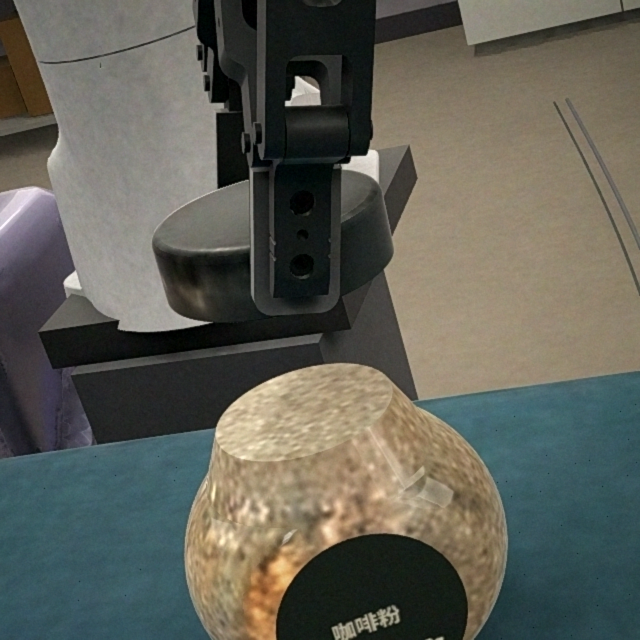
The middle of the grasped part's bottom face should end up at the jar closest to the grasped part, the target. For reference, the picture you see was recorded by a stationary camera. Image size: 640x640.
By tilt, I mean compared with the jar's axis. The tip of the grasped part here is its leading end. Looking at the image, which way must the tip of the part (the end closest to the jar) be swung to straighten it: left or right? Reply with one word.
right
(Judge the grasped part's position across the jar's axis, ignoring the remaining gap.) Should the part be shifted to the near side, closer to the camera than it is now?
Yes
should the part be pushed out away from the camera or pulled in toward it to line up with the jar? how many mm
pulled in toward the camera, 1.4 mm
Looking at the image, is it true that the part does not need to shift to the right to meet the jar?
Yes
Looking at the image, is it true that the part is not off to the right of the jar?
No
